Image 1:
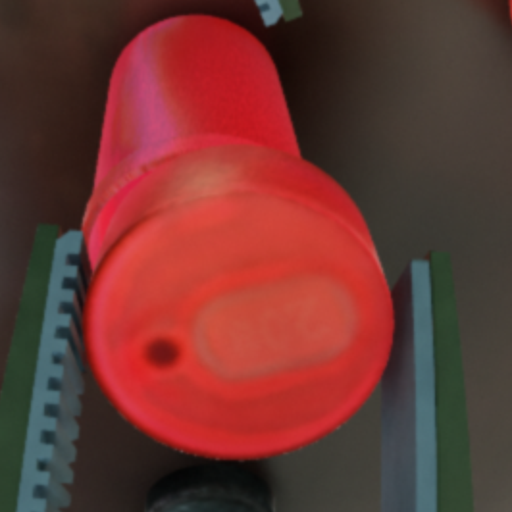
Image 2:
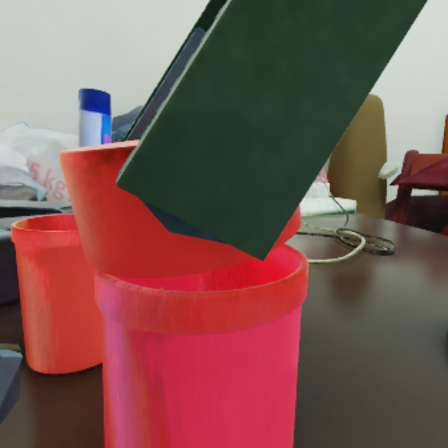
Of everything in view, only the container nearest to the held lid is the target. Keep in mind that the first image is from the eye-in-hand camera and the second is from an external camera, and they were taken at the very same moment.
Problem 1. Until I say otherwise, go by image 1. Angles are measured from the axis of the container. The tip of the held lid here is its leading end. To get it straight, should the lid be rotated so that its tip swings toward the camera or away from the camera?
Toward the camera
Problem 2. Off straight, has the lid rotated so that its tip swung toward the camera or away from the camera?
Away from the camera
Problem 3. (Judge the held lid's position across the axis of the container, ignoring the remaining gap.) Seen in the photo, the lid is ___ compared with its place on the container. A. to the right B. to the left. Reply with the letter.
A
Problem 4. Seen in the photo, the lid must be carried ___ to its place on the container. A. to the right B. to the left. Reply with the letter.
B
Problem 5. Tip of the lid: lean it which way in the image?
Left
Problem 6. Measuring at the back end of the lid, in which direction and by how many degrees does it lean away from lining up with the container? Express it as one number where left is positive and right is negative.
+3°
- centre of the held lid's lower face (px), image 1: (237,277)
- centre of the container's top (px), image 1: (204,262)
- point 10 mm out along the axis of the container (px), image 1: (206,295)
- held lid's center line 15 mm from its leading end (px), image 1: (237,316)
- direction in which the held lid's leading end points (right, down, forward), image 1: [0.06, -0.33, 0.94]
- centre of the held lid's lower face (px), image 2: (199,226)
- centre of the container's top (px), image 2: (207,253)
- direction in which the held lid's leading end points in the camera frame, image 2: [0.10, 0.95, 0.28]
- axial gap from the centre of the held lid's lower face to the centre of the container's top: 5.4 mm
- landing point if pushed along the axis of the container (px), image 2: (199,247)
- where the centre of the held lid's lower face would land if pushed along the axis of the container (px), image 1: (235,260)
